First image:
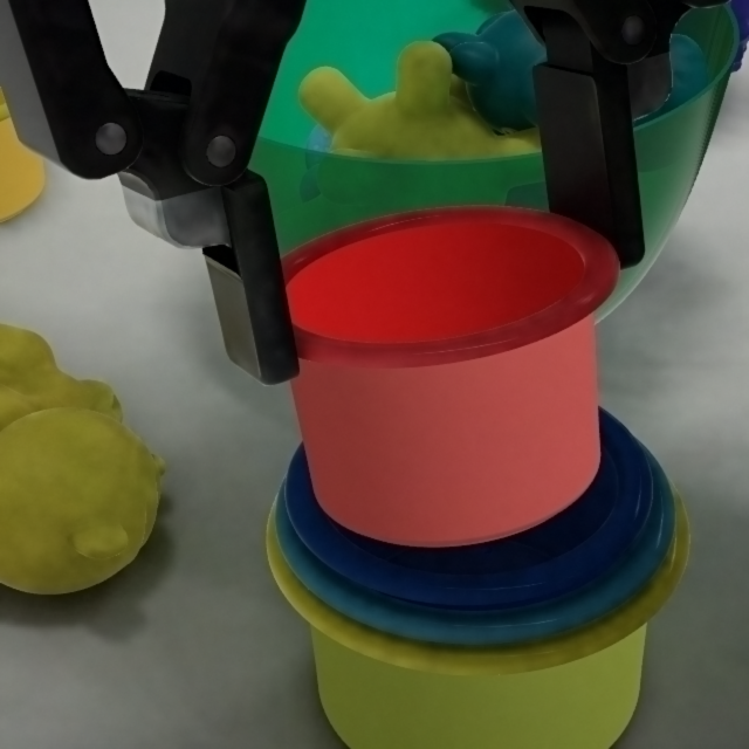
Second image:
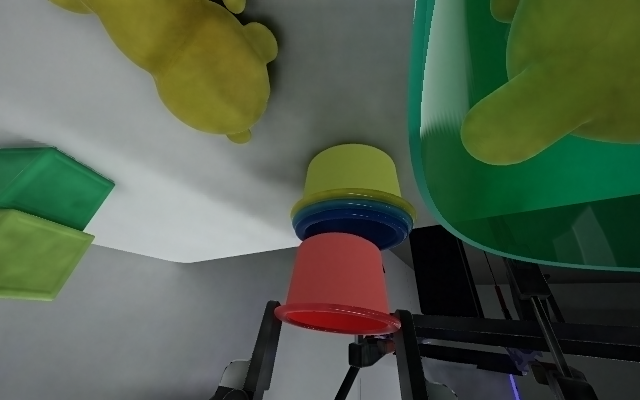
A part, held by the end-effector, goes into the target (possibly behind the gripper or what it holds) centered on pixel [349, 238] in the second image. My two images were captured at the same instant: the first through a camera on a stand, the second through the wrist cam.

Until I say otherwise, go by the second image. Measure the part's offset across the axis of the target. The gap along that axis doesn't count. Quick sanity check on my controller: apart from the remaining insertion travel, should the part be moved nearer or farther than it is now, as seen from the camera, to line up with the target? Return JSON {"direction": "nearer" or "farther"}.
{"direction": "nearer"}

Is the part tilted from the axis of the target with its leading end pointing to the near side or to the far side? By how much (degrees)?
10° to the far side

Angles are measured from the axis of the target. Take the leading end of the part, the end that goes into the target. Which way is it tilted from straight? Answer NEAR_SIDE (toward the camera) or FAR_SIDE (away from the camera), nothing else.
FAR_SIDE

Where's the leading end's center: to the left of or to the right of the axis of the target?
left

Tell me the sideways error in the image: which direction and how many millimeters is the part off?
Left, 7.2 mm

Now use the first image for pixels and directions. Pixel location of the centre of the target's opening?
(467, 471)

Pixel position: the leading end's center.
(457, 477)

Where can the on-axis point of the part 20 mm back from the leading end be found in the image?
(445, 386)

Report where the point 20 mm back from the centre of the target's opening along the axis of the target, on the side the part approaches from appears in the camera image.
(466, 390)

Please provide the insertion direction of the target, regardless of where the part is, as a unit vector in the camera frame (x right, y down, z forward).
[0.04, 0.82, 0.57]

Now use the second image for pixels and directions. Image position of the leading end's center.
(338, 251)

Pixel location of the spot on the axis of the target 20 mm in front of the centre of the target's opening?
(349, 269)

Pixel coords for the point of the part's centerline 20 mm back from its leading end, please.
(337, 281)

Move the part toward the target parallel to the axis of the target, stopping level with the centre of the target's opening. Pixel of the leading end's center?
(338, 242)

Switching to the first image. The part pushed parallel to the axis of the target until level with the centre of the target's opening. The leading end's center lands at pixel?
(457, 504)

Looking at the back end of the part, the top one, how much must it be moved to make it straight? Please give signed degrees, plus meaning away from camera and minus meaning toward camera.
-8°

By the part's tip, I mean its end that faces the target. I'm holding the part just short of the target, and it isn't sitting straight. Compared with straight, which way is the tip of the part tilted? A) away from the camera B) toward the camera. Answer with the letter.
B
